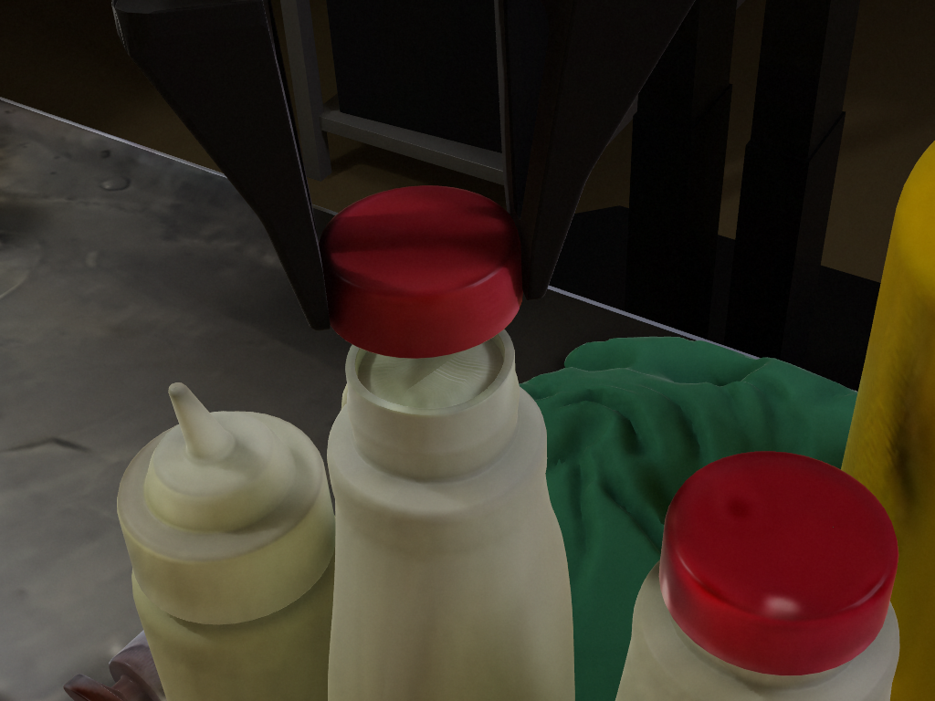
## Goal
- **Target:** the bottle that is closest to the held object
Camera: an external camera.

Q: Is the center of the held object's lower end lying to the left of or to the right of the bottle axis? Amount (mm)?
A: 0 mm
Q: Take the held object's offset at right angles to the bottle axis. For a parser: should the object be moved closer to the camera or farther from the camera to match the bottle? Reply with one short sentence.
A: It should be moved closer to the camera.
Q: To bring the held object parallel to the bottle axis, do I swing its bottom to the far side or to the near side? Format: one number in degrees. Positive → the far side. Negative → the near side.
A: +2
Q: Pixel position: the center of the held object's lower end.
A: (423, 295)
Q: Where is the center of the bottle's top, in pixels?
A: (427, 355)
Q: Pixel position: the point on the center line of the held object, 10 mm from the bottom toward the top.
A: (419, 252)
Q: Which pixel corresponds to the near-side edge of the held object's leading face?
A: (428, 358)
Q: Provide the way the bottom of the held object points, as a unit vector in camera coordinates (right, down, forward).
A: [0.05, 0.78, 0.63]
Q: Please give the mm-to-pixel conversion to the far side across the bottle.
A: 3.4
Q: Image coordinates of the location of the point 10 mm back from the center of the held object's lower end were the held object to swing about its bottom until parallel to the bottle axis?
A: (419, 253)
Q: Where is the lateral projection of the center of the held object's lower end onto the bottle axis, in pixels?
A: (422, 307)
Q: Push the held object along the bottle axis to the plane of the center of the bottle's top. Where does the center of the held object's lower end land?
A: (427, 343)
